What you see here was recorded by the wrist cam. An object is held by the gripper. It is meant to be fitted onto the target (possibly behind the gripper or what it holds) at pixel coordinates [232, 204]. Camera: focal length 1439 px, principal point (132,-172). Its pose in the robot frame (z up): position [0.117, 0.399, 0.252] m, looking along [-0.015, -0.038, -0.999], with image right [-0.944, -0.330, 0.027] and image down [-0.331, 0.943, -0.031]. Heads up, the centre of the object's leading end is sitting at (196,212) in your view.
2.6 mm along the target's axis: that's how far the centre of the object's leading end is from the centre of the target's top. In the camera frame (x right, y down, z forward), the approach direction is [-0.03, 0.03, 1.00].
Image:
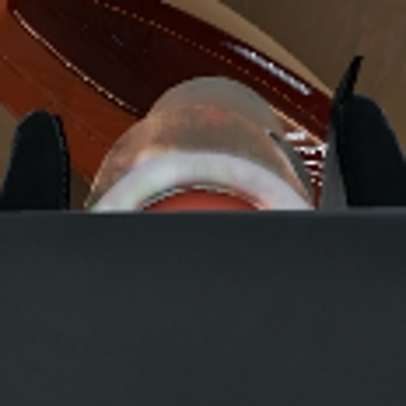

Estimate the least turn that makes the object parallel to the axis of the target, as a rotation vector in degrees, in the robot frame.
[-2, -4, 0]
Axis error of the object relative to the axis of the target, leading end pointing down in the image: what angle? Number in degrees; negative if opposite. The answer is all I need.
3
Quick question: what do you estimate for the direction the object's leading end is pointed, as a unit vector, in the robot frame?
[-0.07, 0.03, -1.00]
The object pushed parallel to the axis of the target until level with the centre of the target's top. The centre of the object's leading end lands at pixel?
(194,206)
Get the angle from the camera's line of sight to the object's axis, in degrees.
10 deg
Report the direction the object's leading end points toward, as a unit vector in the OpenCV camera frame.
[0.03, 0.09, 1.00]
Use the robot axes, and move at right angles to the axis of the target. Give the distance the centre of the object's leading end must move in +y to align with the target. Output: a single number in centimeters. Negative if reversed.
-0.15
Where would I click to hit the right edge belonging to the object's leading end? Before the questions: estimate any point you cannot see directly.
(303,213)
